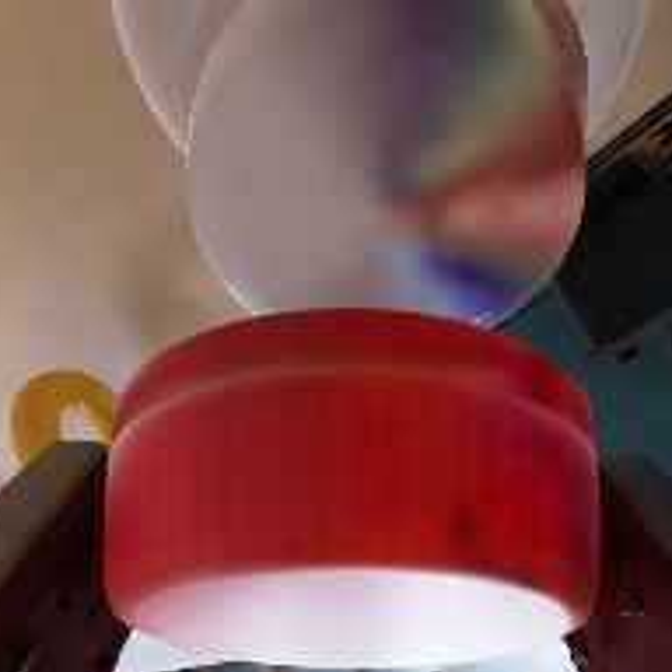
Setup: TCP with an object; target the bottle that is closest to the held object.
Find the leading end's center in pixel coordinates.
[354, 441]

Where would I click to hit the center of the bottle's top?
[385, 222]

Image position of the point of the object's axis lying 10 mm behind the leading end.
[352, 547]

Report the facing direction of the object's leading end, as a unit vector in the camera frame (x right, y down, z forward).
[0.01, -0.93, 0.37]

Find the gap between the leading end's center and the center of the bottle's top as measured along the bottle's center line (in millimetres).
18

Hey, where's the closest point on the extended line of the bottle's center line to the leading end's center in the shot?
[387, 373]

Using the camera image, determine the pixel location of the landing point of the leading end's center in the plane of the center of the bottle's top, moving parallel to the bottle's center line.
[355, 298]

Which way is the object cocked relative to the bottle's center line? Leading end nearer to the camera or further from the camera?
nearer

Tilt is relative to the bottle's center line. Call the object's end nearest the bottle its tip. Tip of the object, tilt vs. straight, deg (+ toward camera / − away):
9°

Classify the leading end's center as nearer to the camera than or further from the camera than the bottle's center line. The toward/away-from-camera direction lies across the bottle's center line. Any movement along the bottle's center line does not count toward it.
further

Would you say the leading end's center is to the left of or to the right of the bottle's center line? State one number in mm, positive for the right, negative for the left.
-3

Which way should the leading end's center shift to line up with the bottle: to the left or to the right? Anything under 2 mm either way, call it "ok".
right

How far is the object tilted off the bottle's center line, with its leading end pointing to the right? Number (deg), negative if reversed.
0
